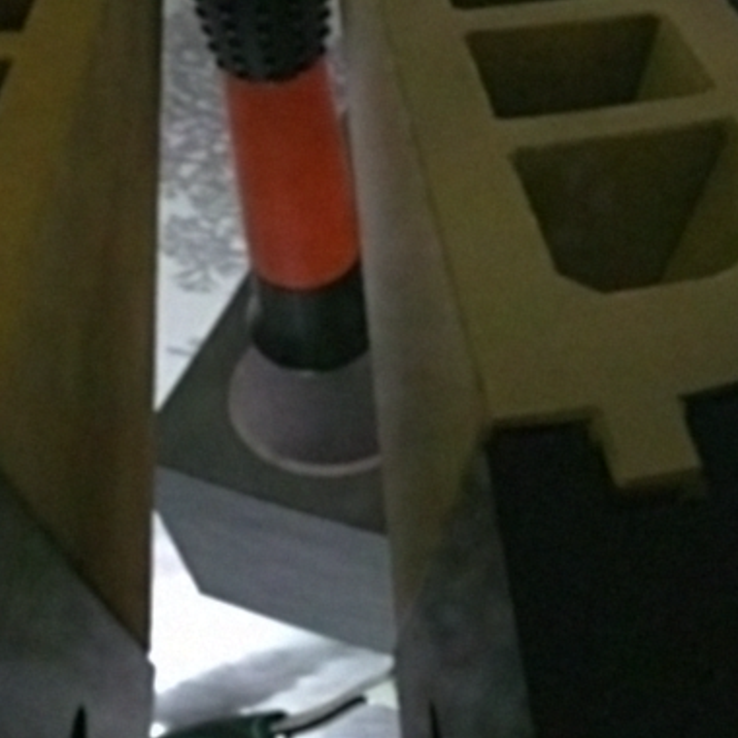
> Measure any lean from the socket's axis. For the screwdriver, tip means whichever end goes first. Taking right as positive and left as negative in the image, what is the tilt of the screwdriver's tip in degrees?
-2°
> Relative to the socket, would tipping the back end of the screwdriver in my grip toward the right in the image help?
No
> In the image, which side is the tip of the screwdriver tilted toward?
Left
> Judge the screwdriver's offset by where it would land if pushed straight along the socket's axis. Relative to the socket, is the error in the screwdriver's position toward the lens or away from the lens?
Away from the lens
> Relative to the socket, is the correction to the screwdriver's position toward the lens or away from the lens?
Toward the lens
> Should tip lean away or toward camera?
toward
